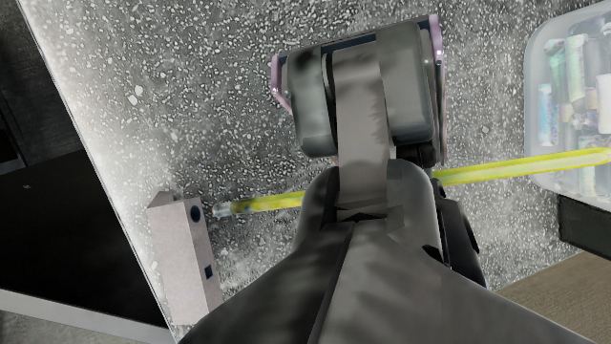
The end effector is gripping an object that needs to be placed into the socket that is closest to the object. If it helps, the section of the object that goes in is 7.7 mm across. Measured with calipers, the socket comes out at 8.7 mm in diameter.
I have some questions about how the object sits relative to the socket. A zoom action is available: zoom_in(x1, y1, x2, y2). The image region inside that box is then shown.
zoom_in(160, 170, 270, 280)
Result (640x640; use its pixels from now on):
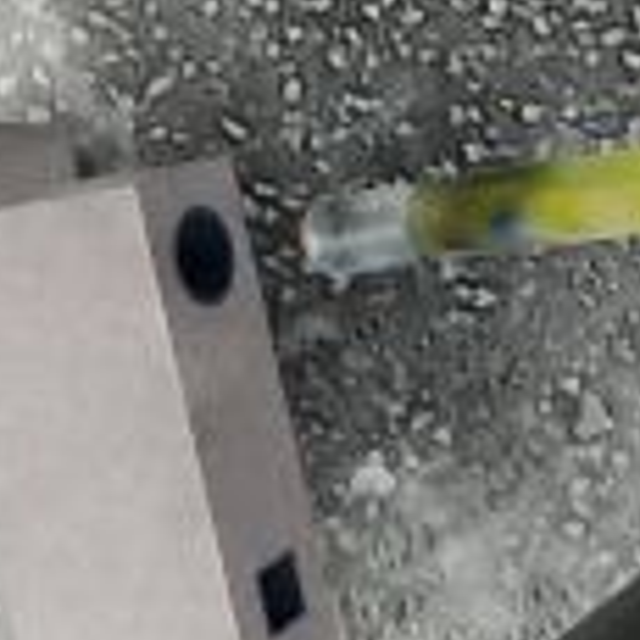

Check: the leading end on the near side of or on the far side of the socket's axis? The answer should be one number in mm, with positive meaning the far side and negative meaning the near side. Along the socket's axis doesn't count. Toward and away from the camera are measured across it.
-5.5

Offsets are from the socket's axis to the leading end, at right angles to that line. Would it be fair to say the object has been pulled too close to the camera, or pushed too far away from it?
pulled

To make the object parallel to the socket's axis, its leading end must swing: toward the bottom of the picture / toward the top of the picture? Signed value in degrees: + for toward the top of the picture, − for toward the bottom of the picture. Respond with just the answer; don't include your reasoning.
-1

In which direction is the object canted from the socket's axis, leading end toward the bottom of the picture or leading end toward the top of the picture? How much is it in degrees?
Up, 1 degree

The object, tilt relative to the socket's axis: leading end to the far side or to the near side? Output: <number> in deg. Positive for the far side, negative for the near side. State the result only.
-2

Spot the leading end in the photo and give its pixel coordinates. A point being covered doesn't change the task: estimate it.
(317, 241)

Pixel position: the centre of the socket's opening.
(204, 256)

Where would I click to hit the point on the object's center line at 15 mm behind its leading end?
(463, 220)

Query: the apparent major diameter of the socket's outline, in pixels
89 px

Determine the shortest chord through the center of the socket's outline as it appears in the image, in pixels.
53 px

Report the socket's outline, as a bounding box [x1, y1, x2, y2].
[177, 212, 231, 300]

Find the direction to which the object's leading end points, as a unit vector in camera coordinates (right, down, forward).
[-0.95, 0.15, 0.26]

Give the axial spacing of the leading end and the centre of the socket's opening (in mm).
16.1 mm

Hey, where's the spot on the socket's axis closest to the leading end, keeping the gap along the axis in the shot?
(348, 232)

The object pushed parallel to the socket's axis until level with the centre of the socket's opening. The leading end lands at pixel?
(171, 266)
